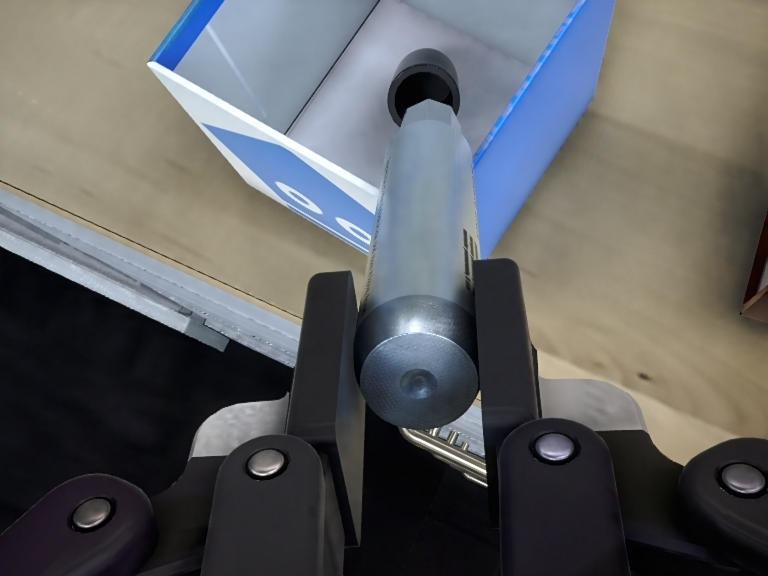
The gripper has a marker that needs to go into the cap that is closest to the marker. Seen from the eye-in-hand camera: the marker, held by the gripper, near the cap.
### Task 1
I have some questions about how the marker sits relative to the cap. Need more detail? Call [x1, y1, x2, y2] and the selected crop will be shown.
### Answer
[330, 10, 560, 240]
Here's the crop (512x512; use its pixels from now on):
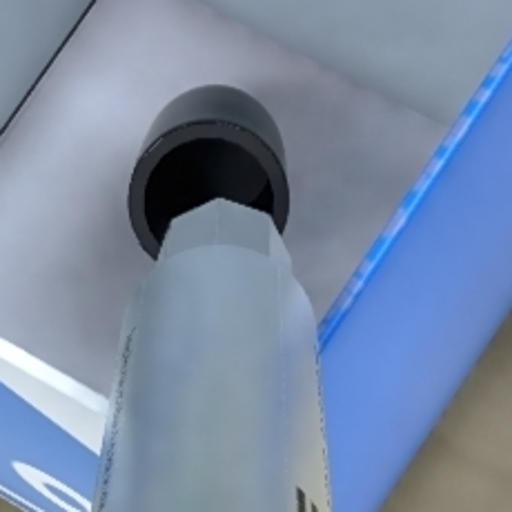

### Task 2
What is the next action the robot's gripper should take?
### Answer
Swing the marker's back end 4° toward the top of the picture, pivoting on its leading end. Move the marker 2.7 mm to the left. Then push it straight in.

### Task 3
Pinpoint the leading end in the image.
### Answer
[222, 264]

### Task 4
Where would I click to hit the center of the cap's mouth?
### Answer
[208, 203]

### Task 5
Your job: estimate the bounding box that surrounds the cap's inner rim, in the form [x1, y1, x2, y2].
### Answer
[143, 137, 273, 266]

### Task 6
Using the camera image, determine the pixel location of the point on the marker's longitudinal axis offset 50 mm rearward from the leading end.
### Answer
[213, 430]

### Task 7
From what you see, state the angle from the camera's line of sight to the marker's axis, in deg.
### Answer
18°

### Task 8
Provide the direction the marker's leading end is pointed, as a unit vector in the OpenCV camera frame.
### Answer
[0.06, -0.48, 0.87]

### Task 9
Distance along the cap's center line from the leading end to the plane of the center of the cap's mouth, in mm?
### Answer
Hard to tell when looking along the axis: probably 15 to 43 mm. A look from the side would help.

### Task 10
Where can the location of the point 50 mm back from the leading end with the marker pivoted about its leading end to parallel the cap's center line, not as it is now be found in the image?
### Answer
[211, 396]

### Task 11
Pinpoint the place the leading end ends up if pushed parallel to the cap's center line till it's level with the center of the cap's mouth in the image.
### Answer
[228, 199]
